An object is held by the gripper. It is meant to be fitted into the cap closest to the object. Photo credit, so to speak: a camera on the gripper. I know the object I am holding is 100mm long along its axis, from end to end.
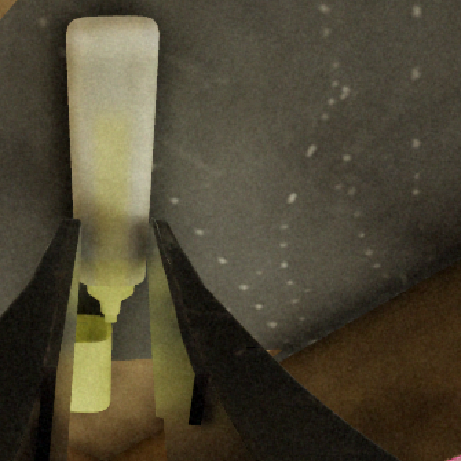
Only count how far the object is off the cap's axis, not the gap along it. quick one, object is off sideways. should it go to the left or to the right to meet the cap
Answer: to the left
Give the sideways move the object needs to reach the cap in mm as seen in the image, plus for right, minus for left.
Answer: -11 mm
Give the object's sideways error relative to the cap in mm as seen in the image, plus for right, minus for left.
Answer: +11 mm
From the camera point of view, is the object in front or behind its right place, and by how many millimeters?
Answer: Behind, 1 mm
